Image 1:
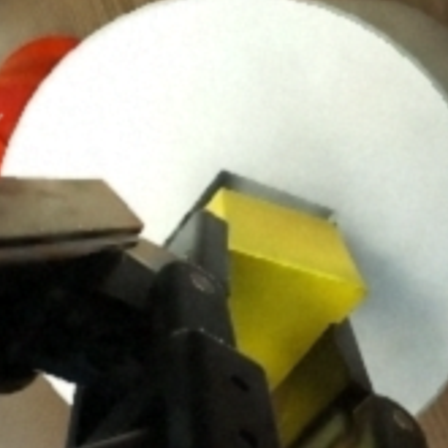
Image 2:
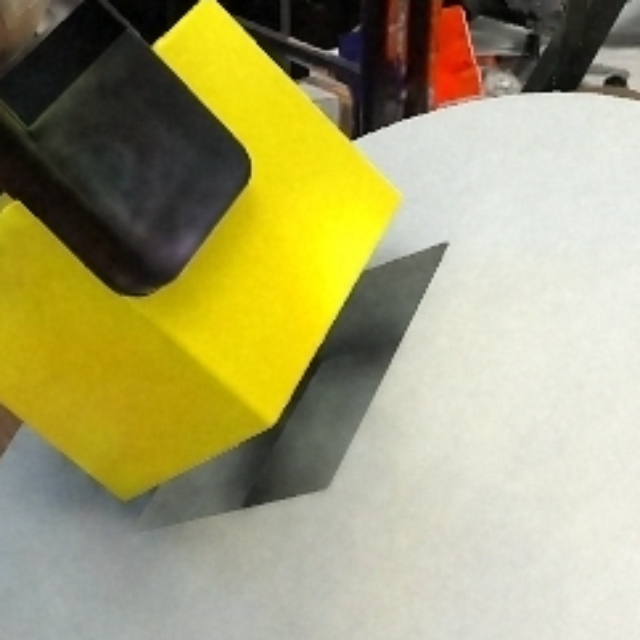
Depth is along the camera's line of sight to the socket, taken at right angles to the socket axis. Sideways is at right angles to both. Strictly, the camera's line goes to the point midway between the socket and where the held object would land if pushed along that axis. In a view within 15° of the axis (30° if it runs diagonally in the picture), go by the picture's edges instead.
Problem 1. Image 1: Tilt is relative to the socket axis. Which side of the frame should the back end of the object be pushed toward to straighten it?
Left

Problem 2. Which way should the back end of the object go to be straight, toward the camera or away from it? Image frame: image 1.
Toward the camera, by 2°.

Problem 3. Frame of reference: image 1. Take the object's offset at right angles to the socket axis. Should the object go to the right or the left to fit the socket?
It should go to the left.

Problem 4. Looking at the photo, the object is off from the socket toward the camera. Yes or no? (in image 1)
No

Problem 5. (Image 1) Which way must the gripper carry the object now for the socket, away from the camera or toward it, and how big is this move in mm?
Toward the camera, 1 mm.

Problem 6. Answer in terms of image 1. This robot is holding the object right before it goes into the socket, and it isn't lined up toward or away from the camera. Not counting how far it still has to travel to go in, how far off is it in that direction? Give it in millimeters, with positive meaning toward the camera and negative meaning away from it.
-1 mm
